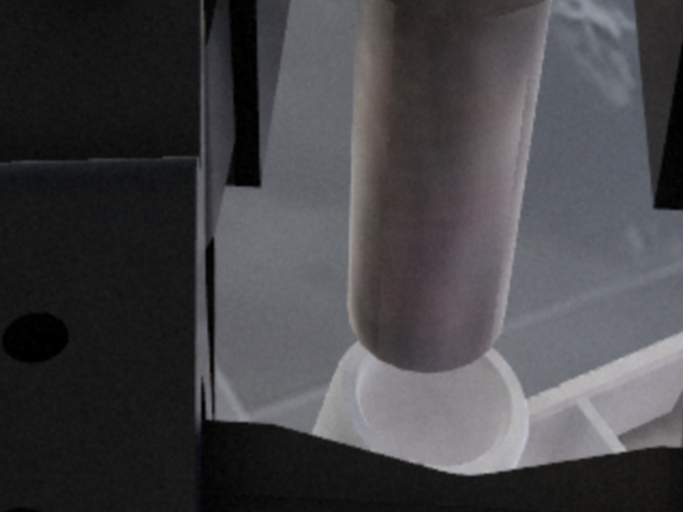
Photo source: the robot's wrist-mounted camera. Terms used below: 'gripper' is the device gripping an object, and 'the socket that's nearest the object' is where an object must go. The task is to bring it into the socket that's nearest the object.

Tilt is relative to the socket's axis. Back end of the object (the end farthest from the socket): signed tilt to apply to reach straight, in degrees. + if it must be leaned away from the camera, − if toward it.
6°

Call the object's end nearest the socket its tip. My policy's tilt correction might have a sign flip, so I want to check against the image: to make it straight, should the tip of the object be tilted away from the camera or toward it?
The tip should be tilted toward the camera.

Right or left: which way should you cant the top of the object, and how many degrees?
Right, 8 degrees

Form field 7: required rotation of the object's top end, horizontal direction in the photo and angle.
Right, 8°

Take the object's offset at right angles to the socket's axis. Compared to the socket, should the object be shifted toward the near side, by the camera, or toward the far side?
Toward the far side, 2 mm.

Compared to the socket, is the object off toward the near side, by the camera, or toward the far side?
Toward the near side, 2 mm.

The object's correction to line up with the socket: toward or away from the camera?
Away

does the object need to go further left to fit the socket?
no
